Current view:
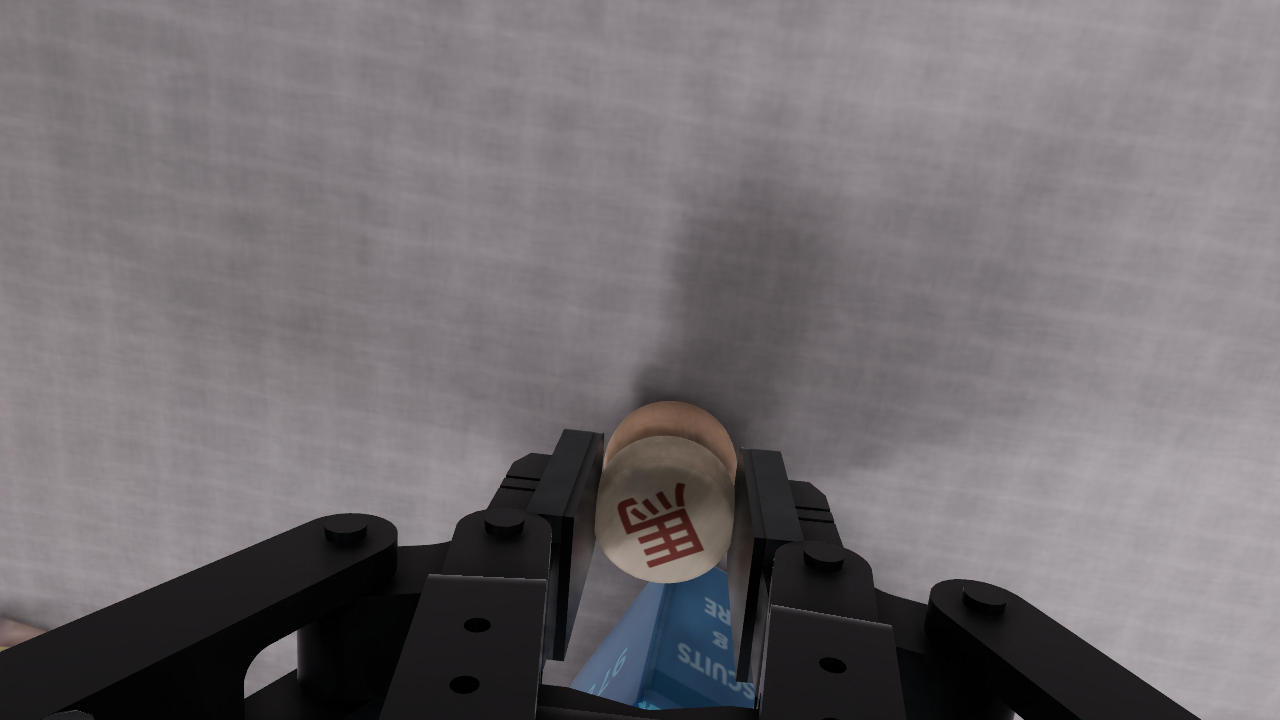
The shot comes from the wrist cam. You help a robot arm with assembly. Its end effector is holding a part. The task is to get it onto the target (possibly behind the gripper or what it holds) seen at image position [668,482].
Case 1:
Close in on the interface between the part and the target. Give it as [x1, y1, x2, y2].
[550, 330, 790, 570]
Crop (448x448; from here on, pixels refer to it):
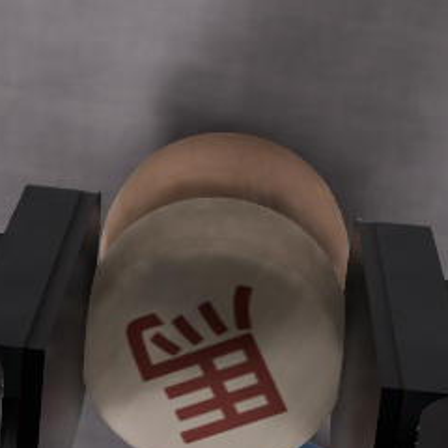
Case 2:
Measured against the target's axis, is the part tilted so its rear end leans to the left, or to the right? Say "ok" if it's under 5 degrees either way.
ok
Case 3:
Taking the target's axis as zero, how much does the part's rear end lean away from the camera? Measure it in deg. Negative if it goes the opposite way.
-2
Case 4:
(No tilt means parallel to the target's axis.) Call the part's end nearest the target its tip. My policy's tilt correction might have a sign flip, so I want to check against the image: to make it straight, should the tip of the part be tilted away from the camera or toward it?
The tip should be tilted toward the camera.
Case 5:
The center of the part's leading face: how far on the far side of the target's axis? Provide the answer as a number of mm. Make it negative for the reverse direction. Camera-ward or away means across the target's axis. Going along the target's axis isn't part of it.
-0.5
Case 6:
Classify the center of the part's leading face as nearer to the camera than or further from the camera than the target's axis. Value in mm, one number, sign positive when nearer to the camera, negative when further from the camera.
0.5
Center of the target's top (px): (221, 285)
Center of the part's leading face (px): (217, 306)
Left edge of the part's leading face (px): (91, 292)
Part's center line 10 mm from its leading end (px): (211, 361)
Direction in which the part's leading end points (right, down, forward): [0.08, -0.36, 0.93]
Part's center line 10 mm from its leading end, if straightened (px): (210, 364)
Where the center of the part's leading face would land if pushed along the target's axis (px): (220, 280)
